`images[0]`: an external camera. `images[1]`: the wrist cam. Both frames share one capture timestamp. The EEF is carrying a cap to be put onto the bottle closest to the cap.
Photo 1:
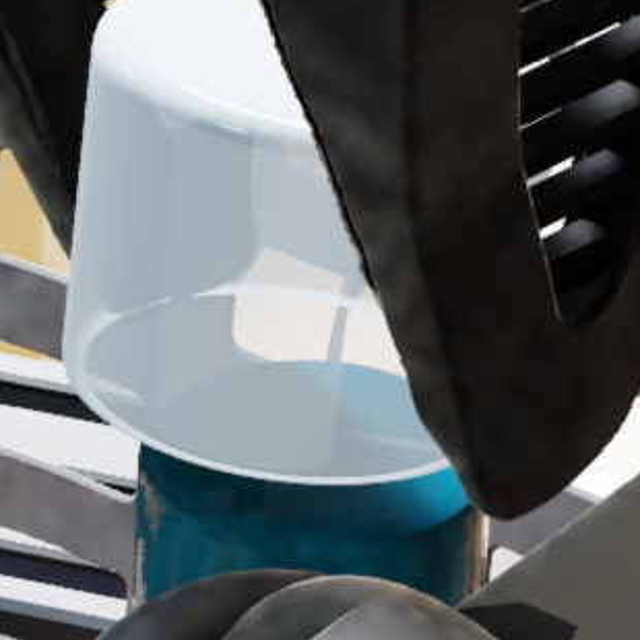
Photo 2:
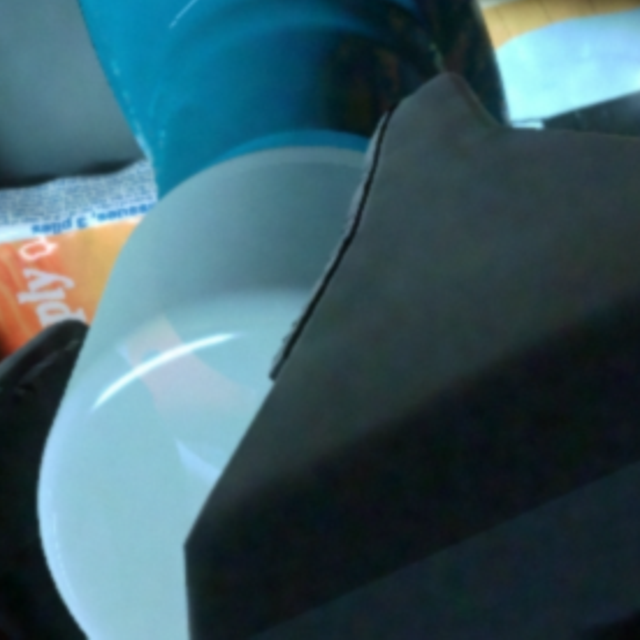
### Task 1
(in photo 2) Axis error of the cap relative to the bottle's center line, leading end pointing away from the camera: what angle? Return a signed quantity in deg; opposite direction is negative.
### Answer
6

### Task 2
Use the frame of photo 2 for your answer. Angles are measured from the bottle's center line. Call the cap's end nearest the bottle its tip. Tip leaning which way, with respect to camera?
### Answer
Away from the camera.

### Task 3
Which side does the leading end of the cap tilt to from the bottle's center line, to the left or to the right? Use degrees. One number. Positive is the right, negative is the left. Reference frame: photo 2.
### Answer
4

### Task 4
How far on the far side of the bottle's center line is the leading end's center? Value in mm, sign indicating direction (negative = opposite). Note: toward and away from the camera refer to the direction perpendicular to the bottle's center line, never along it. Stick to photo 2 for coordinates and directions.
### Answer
2

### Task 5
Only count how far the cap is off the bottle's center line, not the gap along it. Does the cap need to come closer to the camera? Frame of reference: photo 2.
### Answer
Yes.
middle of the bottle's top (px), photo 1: (315, 440)
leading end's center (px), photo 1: (286, 383)
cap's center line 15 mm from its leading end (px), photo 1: (311, 196)
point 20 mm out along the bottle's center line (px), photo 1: (324, 202)
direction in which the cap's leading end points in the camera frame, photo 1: [-0.13, 0.89, 0.43]
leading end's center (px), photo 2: (310, 335)
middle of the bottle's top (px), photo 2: (310, 277)
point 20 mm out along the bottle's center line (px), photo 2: (319, 432)
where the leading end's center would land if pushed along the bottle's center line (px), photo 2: (308, 300)
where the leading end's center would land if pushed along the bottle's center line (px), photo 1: (284, 441)

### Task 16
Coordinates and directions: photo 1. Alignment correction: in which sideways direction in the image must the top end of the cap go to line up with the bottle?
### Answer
Left

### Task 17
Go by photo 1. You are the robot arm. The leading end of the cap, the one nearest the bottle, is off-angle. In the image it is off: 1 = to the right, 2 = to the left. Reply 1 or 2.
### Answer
2
